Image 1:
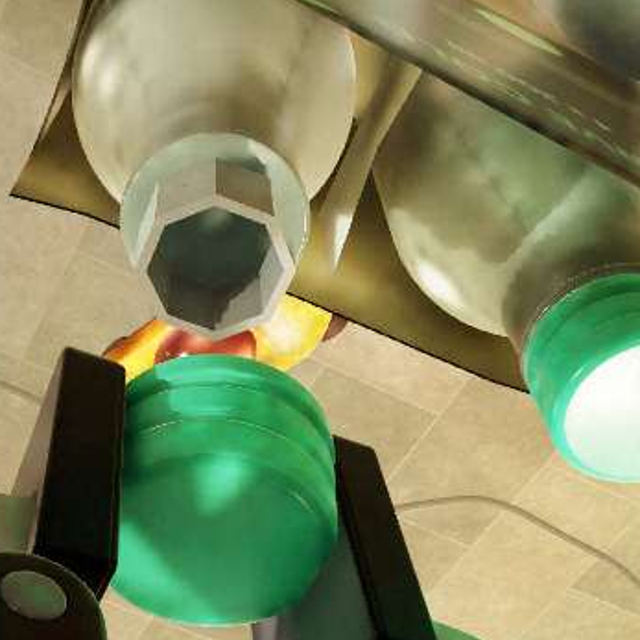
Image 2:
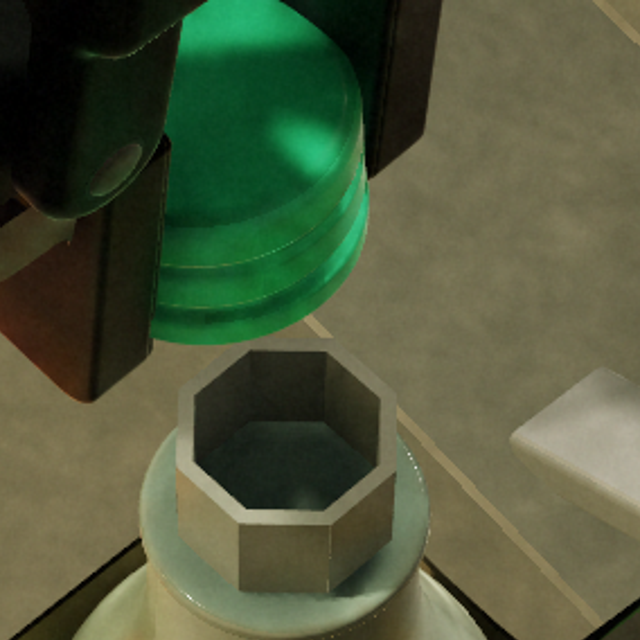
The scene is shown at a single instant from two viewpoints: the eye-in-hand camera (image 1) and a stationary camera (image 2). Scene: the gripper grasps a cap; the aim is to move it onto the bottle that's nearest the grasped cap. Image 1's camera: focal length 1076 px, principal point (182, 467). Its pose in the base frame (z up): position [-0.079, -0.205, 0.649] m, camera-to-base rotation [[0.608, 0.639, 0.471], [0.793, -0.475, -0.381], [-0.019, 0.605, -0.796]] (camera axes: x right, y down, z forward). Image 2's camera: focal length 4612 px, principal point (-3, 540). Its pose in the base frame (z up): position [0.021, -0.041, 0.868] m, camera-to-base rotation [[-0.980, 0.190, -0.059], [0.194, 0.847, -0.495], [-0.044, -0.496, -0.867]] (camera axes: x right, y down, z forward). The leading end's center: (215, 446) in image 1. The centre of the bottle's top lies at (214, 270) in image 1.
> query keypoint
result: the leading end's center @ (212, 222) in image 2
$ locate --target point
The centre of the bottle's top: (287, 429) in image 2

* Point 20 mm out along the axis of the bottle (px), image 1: (215, 353)
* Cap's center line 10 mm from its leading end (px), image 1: (211, 511)
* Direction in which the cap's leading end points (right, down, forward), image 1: [0.06, -0.67, 0.74]
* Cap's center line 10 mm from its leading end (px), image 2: (204, 145)
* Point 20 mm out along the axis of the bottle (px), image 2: (290, 303)
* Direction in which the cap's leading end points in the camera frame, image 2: [0.10, 0.56, 0.82]
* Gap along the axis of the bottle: 27.8 mm
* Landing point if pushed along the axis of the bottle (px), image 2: (213, 401)
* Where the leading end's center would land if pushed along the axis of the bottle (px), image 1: (214, 319)

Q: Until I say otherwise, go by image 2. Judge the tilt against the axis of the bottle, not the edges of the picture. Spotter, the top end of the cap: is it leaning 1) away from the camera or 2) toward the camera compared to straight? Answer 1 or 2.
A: 1

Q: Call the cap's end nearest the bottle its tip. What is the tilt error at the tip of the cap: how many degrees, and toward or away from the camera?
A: 4° toward the camera

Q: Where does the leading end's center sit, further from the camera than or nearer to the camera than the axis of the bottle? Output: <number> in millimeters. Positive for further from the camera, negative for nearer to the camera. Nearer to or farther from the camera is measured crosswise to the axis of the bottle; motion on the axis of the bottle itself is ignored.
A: 2.8

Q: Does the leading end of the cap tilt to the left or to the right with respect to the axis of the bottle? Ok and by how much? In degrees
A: 3° right

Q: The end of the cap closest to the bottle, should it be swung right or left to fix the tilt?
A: It should be swung left.

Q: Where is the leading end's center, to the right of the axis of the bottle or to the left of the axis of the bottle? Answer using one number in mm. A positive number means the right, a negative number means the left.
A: -6.4
